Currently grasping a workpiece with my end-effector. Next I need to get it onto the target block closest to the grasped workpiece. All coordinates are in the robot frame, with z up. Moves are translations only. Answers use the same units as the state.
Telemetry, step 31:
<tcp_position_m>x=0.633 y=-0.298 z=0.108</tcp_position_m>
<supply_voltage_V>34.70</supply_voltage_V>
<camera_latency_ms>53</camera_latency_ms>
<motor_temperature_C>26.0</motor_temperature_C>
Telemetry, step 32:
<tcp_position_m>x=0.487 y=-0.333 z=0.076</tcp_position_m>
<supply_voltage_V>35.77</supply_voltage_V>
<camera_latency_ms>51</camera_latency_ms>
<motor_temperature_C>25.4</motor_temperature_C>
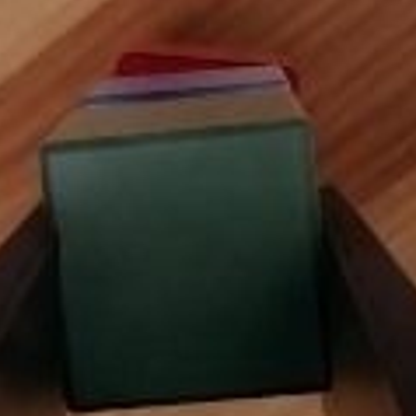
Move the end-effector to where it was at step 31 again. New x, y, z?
x=0.633 y=-0.298 z=0.108
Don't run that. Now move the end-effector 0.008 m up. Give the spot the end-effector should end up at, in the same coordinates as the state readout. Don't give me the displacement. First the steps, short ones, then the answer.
Now at x=0.487 y=-0.333 z=0.076
Move by x=0.000 y=0.000 z=0.008
x: 0.487 + 0.000 = 0.487
y: -0.333 + 0.000 = -0.333
z: 0.076 + 0.008 = 0.084
Final answer: x=0.487 y=-0.333 z=0.084
